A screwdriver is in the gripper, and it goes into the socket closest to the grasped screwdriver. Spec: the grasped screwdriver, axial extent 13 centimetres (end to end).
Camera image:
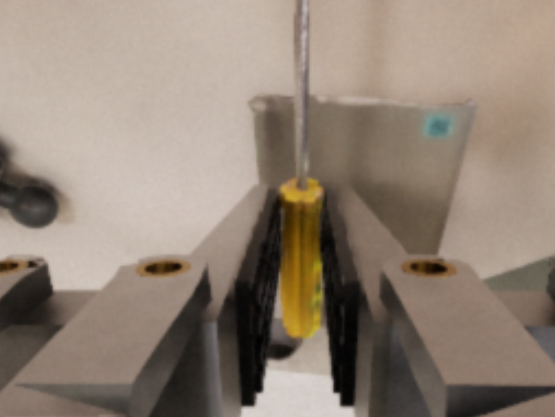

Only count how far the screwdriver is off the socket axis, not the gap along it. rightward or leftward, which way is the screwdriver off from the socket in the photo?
rightward

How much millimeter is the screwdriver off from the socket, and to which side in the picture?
9.4 mm to the right

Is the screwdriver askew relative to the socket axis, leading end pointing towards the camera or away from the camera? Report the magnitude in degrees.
away, 1°

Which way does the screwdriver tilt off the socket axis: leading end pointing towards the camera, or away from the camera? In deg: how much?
away, 1°

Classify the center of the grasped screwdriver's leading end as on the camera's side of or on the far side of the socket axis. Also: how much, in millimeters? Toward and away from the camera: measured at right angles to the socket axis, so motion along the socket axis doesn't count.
far side, 1.1 mm

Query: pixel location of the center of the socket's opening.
[274, 337]

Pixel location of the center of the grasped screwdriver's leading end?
[301, 327]

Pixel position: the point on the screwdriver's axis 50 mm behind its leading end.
[301, 211]

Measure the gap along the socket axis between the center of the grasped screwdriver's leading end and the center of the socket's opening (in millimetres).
3.8 mm

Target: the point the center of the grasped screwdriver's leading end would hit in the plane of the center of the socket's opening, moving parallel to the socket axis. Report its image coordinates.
[301, 334]

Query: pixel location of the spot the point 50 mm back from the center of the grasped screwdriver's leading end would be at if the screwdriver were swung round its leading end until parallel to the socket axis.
[302, 208]

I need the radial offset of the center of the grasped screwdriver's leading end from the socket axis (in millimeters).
9.4 mm
